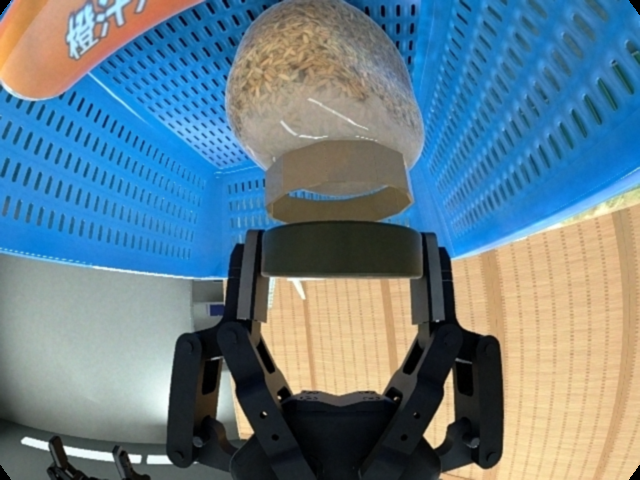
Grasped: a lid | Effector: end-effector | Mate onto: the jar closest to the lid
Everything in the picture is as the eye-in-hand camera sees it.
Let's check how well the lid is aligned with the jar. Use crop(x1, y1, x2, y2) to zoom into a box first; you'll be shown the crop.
crop(170, 50, 470, 350)
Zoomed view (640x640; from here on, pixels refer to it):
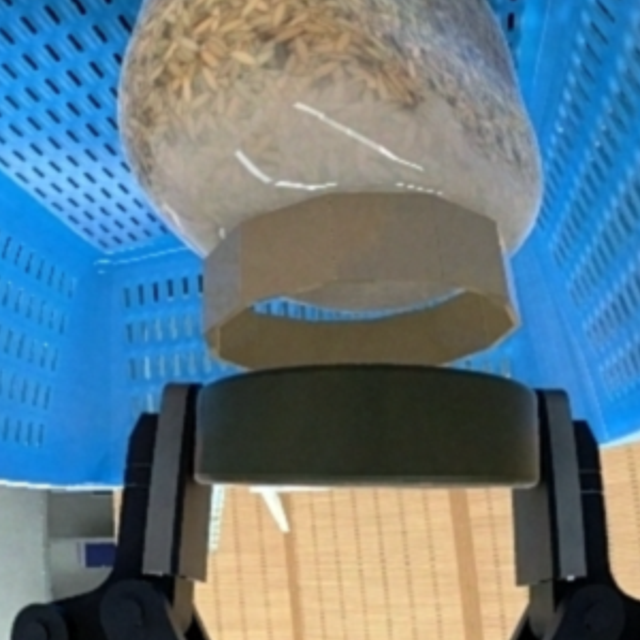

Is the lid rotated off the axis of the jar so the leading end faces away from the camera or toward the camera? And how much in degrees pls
Toward, 2°

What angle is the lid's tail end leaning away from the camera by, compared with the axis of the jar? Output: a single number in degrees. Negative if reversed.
2

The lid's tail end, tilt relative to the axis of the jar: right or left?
Left

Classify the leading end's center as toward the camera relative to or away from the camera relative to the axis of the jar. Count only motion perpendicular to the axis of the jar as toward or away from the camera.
Away

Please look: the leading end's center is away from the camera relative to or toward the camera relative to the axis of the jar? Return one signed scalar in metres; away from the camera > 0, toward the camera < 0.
0.0084
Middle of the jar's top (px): (363, 340)
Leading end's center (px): (367, 398)
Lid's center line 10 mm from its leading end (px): (367, 449)
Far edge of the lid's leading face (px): (369, 419)
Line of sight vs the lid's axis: 81°
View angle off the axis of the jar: 73°
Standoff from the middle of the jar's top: 0.0091 m
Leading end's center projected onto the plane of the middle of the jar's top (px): (363, 353)
